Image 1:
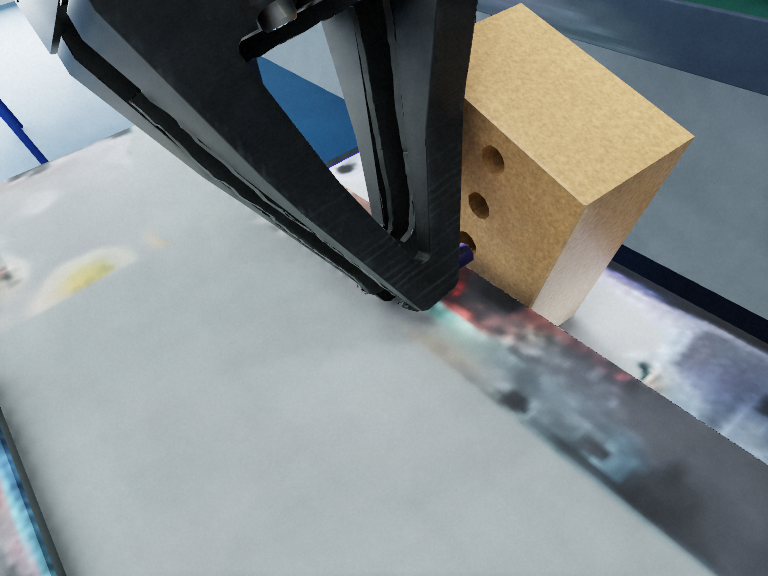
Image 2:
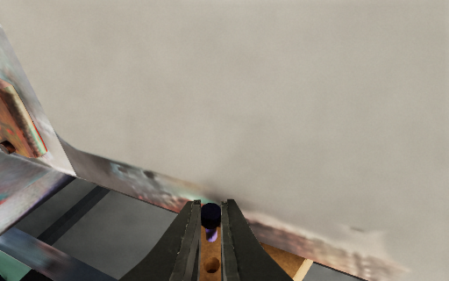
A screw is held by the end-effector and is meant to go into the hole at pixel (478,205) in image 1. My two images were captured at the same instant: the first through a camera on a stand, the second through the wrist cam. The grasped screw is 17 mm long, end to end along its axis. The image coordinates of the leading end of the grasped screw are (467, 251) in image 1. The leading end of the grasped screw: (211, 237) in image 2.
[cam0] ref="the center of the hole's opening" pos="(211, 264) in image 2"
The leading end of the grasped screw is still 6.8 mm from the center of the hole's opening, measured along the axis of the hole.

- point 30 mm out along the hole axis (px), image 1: (372, 267)
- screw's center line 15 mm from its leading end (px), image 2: (210, 213)
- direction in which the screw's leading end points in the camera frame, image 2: [-0.01, 0.83, 0.56]
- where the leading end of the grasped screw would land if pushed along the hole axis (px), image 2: (211, 246)
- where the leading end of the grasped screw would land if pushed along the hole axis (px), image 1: (489, 237)
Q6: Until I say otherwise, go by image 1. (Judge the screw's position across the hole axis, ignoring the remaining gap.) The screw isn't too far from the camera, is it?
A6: Yes, it is.
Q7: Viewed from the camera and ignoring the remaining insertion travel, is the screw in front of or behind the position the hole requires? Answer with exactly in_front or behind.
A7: behind
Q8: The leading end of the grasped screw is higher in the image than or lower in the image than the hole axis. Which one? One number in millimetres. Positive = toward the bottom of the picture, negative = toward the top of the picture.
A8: 8
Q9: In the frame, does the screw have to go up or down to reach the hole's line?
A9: It has to go up in the frame.
